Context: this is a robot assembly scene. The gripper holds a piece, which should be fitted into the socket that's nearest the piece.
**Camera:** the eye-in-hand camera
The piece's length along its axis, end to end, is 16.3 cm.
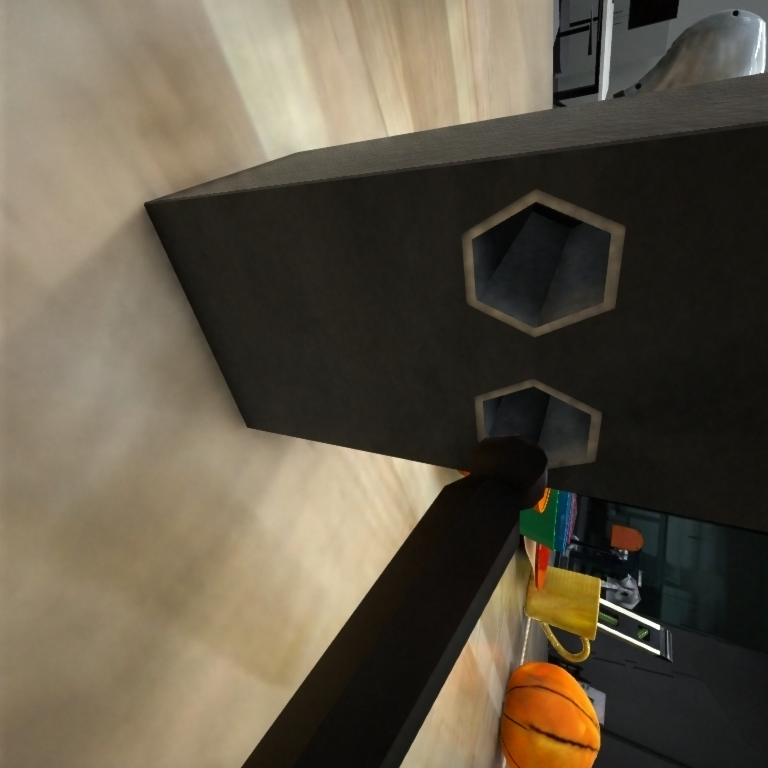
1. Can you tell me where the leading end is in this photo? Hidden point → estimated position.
x=521, y=449
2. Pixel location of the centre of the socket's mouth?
x=533, y=428
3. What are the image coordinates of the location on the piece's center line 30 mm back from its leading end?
x=379, y=672
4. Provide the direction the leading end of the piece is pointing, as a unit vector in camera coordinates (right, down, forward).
[0.60, -0.57, 0.56]
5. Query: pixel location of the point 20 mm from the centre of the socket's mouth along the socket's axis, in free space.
x=501, y=546
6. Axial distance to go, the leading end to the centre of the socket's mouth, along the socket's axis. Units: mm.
7.0 mm
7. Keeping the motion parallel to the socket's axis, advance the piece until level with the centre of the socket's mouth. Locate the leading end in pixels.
x=531, y=416
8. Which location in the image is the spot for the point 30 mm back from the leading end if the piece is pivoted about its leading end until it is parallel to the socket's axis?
x=446, y=708
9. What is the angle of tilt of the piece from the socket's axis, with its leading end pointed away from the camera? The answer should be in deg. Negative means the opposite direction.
-5.7
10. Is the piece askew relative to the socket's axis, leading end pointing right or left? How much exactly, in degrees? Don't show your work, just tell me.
right, 12.1°
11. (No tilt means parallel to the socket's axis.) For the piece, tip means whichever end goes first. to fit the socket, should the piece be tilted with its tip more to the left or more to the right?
left
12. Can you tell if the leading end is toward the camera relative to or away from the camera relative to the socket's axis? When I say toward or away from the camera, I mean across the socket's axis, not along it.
toward
